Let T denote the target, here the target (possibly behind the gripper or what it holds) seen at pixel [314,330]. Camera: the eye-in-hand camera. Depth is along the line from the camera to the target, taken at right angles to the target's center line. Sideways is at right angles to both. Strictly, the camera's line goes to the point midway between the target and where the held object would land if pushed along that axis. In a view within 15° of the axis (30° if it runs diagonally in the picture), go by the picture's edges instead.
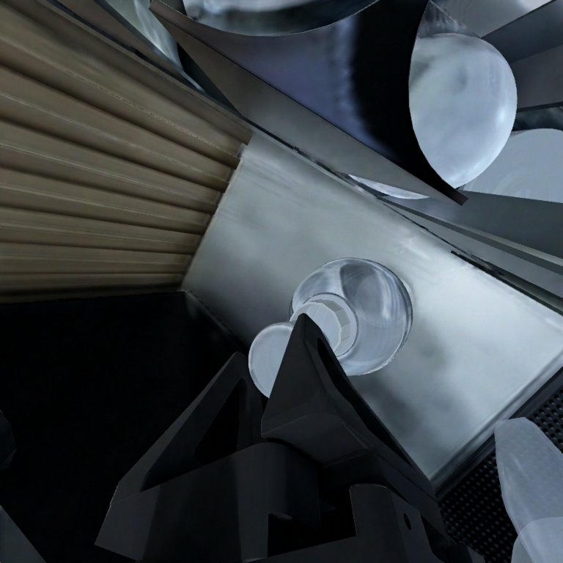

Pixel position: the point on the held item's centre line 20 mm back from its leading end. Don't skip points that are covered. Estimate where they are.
(280, 360)

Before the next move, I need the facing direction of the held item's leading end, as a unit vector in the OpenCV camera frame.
[0.47, 0.15, 0.87]

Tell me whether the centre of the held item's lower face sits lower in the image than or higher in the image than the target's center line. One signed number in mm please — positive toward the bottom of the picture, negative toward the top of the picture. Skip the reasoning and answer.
10

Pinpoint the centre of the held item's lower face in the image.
(297, 358)

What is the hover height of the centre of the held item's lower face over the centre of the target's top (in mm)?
24 mm

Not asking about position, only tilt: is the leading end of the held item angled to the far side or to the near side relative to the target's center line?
far side

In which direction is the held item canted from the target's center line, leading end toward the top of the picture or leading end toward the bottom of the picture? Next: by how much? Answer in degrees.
down, 8°

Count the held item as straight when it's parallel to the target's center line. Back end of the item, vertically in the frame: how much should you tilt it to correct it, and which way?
8°, down
